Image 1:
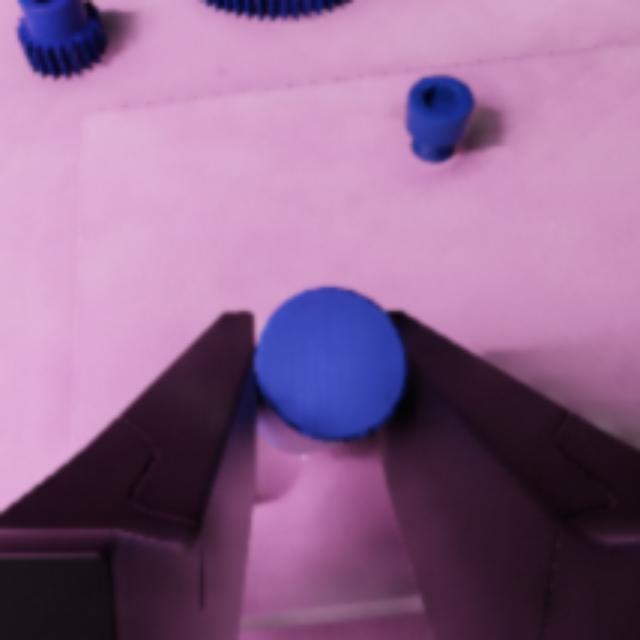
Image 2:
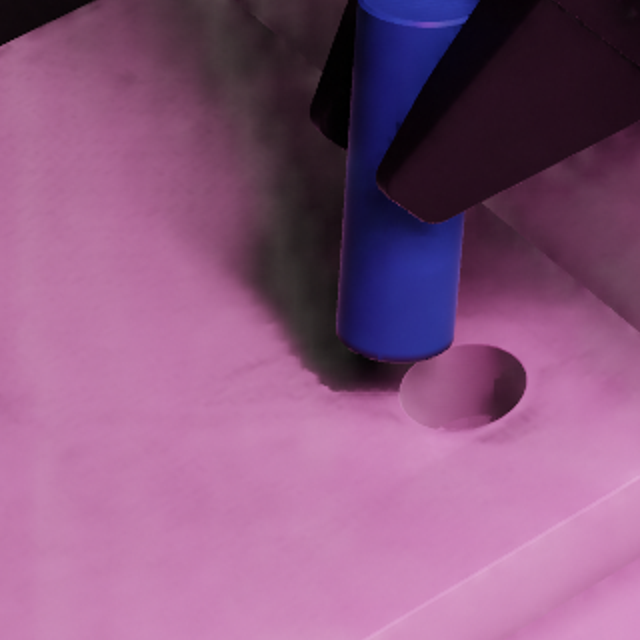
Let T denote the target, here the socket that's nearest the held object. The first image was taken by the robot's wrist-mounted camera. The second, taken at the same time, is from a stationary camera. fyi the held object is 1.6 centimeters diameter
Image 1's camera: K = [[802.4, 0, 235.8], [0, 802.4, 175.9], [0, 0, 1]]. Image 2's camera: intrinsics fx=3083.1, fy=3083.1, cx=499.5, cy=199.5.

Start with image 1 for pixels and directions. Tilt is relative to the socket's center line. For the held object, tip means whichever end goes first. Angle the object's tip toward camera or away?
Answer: toward

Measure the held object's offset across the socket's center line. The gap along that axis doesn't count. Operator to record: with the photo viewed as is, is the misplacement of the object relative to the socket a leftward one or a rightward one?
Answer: Rightward

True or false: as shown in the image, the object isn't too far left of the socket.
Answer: True

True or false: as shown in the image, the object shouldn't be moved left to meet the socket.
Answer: False

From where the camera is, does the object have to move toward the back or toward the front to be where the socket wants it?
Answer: front

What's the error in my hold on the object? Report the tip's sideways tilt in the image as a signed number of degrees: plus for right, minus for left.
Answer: -3°
